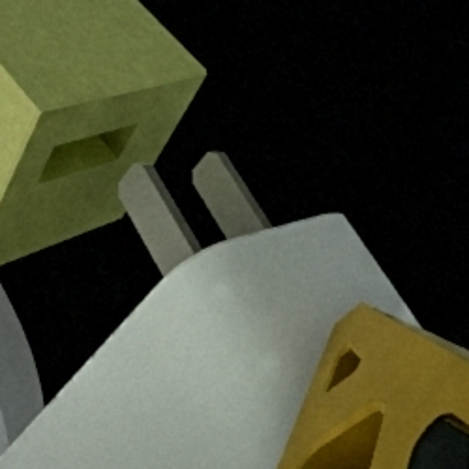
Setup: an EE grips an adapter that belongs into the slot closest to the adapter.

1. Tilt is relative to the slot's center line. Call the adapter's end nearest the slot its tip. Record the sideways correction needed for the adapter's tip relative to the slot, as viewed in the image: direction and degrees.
Left, 10°
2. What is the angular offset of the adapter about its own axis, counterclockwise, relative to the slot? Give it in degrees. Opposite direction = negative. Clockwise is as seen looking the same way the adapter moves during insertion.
-1
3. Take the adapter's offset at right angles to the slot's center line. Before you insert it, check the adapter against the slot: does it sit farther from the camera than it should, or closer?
Closer
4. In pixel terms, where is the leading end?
[168, 166]
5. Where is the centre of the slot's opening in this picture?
[88, 153]
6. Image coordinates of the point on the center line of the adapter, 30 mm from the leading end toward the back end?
[296, 377]
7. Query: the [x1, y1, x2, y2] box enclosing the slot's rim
[35, 123, 138, 185]
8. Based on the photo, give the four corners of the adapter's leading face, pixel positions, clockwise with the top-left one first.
[137, 157], [220, 145], [196, 174], [114, 188]
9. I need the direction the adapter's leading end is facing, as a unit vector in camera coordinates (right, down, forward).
[-0.49, -0.76, 0.42]
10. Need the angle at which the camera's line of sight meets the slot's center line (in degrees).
65°
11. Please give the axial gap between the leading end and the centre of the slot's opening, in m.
0.010 m
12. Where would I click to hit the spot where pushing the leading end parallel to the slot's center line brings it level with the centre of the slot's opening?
[119, 111]
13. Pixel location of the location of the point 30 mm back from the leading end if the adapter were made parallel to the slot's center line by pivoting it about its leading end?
[333, 350]
